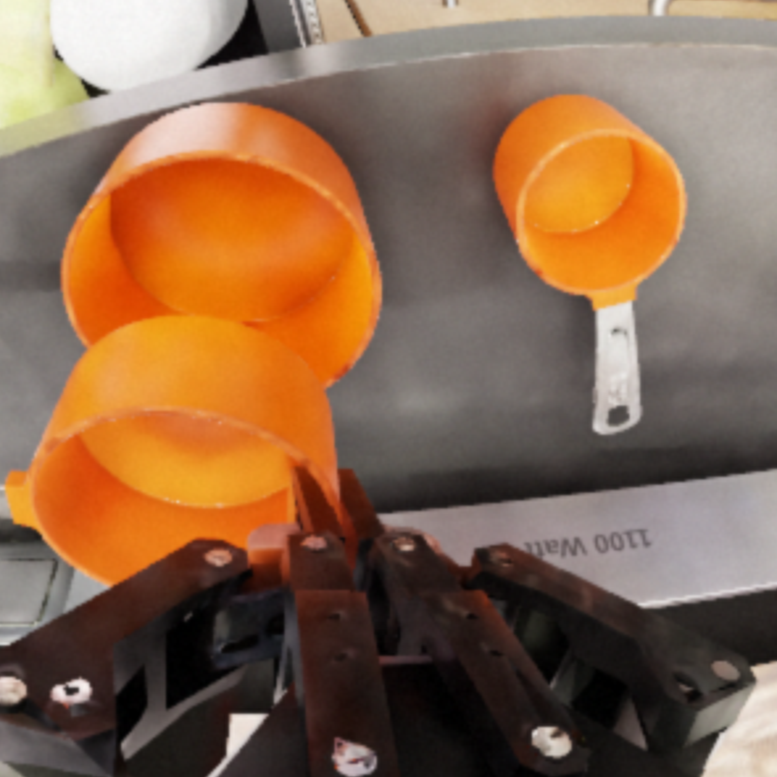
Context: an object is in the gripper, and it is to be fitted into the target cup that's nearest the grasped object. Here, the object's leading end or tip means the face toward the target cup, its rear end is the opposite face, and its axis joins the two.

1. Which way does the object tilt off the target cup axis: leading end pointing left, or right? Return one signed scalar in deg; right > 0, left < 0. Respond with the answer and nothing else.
0
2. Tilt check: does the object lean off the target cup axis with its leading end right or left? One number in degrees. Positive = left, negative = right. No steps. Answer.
0
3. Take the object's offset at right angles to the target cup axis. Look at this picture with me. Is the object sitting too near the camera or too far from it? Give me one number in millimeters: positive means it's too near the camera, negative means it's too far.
-19 mm
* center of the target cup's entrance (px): (218, 300)
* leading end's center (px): (197, 421)
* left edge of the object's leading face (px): (66, 401)
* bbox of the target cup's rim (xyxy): [70, 161, 372, 411]
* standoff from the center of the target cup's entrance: 28 mm
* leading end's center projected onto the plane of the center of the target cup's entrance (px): (207, 353)
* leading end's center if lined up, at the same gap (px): (208, 366)
